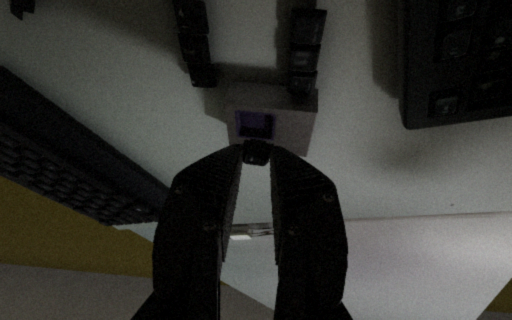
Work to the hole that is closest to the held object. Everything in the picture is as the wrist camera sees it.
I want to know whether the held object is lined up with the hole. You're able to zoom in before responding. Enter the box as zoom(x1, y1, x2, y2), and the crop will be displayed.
zoom(210, 80, 310, 180)
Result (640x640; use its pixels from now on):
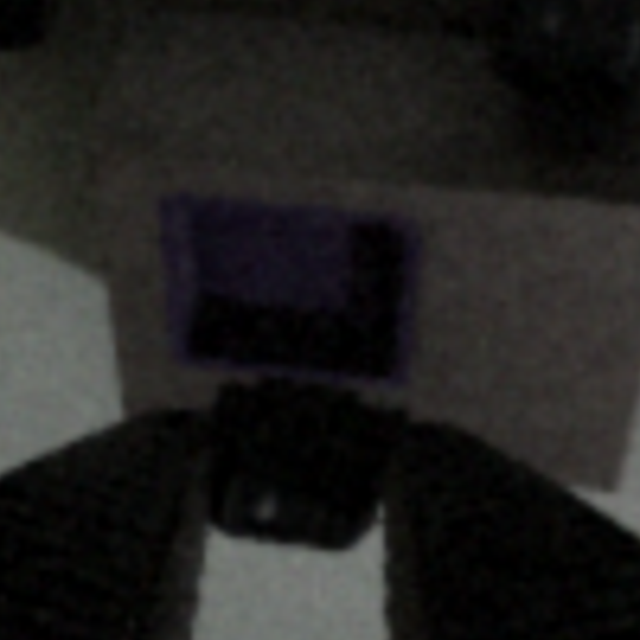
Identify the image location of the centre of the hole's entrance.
x=289, y=296
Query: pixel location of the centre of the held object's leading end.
x=300, y=418
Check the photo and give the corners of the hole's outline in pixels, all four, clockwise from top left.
x=173, y=204, x=404, y=227, x=395, y=379, x=185, y=357
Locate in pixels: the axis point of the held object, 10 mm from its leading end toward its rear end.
x=297, y=497
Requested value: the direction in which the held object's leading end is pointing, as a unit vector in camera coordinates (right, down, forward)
[0.03, -0.77, 0.64]
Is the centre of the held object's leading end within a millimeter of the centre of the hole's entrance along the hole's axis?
No
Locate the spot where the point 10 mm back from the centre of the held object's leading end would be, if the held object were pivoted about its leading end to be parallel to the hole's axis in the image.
x=285, y=501
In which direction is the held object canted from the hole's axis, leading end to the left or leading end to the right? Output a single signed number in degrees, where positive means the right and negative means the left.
-6
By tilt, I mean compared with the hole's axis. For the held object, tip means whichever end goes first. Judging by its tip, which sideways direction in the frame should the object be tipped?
Right
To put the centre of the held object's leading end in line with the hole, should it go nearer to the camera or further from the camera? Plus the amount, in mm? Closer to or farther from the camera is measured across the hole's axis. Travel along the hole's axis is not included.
7.8 mm further
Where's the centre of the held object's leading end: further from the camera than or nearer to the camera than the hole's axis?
Nearer
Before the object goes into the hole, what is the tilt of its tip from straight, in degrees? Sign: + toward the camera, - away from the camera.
-5°
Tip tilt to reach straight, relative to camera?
5° toward the camera.
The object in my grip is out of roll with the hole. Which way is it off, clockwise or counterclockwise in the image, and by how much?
Clockwise, by 10°.
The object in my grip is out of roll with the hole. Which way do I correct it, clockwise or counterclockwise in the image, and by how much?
Counterclockwise, by 10°.
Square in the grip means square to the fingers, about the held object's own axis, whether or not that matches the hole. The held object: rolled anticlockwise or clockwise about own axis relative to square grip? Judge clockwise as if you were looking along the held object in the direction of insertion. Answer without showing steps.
Clockwise
